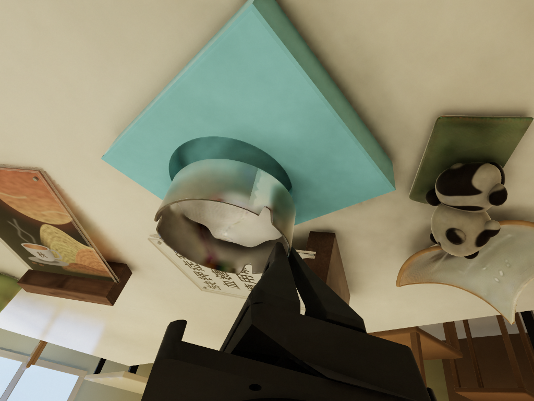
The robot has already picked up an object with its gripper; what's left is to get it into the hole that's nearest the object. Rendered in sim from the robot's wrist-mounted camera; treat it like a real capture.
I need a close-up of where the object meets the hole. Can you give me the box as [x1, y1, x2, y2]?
[120, 70, 340, 290]
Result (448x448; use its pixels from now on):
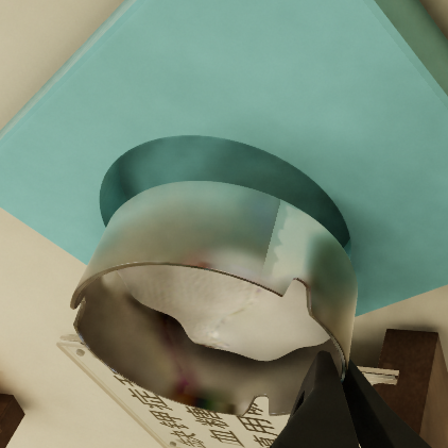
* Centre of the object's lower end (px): (232, 272)
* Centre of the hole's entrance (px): (224, 238)
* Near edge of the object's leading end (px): (261, 188)
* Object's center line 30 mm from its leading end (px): (208, 351)
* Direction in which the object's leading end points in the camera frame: [0.17, -0.77, 0.62]
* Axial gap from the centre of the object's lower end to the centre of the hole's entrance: 10.8 mm
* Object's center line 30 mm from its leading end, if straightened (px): (207, 351)
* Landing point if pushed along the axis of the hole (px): (240, 247)

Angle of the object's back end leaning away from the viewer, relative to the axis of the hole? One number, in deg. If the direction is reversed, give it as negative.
0.2

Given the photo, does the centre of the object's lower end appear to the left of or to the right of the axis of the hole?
Right

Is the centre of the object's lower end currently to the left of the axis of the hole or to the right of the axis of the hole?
Right

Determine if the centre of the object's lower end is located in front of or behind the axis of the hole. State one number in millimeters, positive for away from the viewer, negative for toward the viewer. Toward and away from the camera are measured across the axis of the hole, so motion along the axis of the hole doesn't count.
2.0

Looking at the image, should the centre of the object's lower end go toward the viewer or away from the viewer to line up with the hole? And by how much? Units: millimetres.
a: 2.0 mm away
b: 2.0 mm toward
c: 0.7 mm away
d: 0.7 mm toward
b
